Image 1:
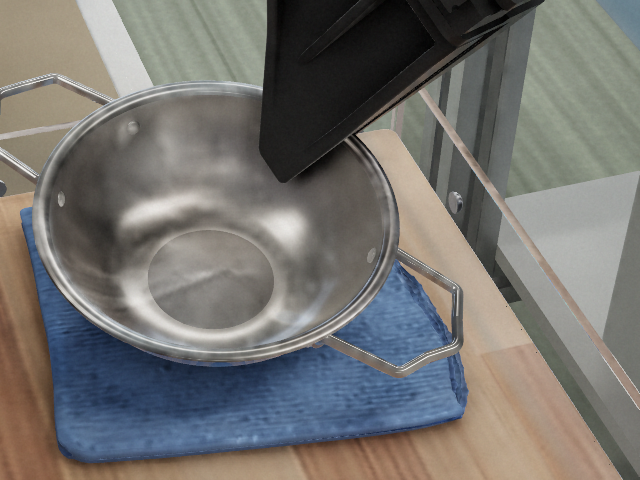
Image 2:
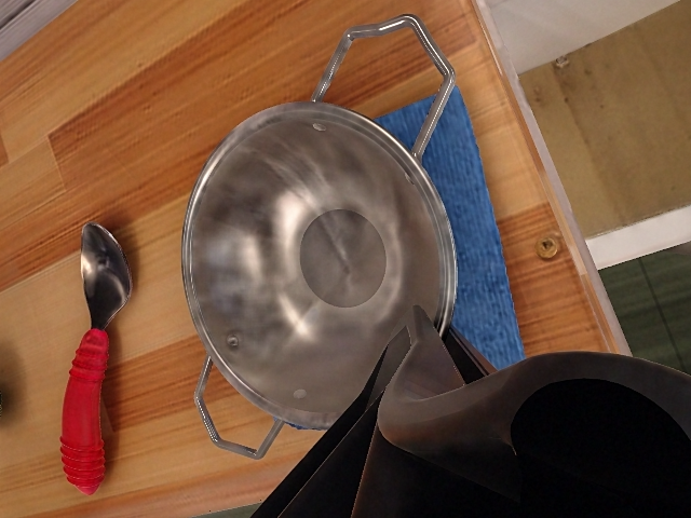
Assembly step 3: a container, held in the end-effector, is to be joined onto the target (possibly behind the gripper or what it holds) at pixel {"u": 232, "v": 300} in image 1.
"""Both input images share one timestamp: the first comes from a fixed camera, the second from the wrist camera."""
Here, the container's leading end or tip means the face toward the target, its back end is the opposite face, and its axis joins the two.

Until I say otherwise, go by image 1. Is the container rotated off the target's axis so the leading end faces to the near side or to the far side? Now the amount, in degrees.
9 deg to the far side

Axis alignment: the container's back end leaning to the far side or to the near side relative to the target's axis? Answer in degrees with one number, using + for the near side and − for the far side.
9

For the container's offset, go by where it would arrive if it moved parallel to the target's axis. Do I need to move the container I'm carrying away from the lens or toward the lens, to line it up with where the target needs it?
I need to move it away from the lens.

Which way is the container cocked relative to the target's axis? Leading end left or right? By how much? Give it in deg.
2 deg left

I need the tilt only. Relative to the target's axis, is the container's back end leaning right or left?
right
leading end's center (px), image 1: (210, 279)
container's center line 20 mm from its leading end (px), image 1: (214, 233)
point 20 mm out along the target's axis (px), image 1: (234, 247)
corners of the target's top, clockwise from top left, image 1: (19, 203), (371, 166), (470, 409), (62, 465)
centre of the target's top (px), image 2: (358, 273)
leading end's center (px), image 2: (341, 258)
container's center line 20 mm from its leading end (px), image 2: (310, 265)
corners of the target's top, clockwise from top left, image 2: (210, 174), (461, 82), (542, 396), (273, 429)
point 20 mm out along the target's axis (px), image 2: (339, 279)
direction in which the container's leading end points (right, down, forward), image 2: [0.48, -0.11, 0.87]
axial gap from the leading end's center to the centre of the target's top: 10 mm
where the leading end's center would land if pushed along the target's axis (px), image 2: (350, 256)
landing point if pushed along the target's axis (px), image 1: (210, 306)

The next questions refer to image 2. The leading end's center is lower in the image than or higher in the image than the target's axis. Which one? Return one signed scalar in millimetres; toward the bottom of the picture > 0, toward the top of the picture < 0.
-7

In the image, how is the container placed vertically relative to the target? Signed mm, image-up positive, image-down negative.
+7 mm
